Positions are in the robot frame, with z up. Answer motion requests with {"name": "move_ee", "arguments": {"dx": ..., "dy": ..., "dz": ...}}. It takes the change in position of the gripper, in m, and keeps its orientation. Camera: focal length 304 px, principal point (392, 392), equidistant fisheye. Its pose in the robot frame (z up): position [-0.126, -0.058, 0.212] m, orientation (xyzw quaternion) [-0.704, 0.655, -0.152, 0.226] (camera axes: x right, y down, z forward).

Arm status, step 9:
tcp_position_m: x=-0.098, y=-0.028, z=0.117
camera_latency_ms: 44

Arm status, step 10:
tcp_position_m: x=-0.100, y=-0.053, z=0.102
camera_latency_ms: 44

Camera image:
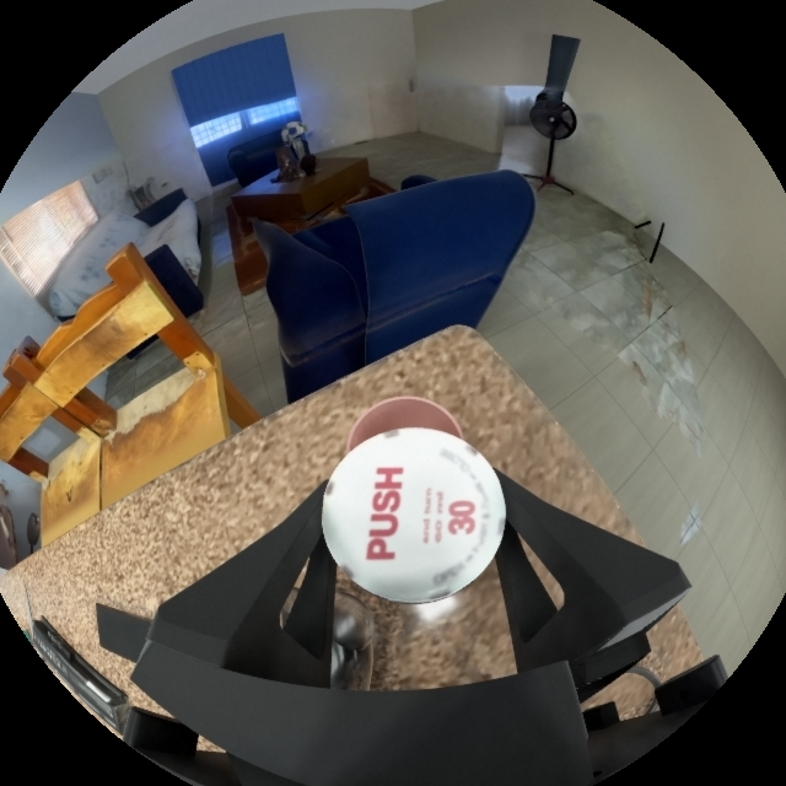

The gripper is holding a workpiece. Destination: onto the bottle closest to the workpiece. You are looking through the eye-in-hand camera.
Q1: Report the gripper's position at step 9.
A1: x=-0.098, y=-0.028, z=0.117
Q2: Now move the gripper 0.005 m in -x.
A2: {"name": "move_ee", "arguments": {"dx": -0.005, "dy": 0.000, "dz": 0.000}}
